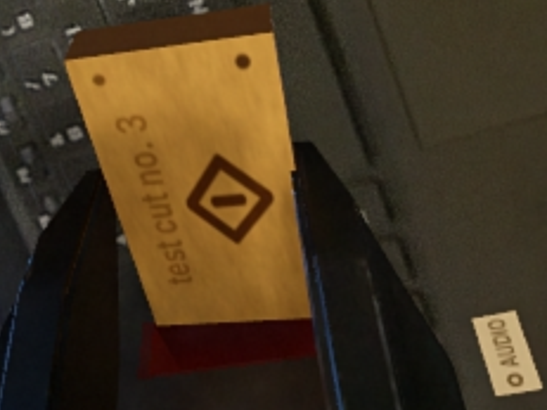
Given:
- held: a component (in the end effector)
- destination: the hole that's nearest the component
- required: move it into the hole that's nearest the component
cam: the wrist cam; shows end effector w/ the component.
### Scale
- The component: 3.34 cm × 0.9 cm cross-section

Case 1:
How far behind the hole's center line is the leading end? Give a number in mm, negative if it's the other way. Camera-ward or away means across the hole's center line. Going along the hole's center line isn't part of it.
+1.0
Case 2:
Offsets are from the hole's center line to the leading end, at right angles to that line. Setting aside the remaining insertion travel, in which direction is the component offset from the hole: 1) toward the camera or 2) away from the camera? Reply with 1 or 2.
2
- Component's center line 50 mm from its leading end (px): (190, 119)
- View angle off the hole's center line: 35°
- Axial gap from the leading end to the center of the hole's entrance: 7.5 mm
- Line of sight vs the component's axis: 36°
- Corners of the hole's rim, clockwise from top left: (153, 324), (308, 301), (315, 352), (148, 374)
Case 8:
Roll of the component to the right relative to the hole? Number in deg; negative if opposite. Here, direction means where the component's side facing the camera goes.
0
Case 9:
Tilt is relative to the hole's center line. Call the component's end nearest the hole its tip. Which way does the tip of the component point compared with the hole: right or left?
Left
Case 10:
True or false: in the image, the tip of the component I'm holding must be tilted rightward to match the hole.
True
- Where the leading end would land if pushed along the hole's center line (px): (246, 323)
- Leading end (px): (236, 302)
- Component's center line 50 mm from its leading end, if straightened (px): (154, 131)
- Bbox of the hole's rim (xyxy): [148, 301, 315, 374]
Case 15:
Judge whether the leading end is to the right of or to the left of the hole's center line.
Right
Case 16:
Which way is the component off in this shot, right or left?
It's off to the right.
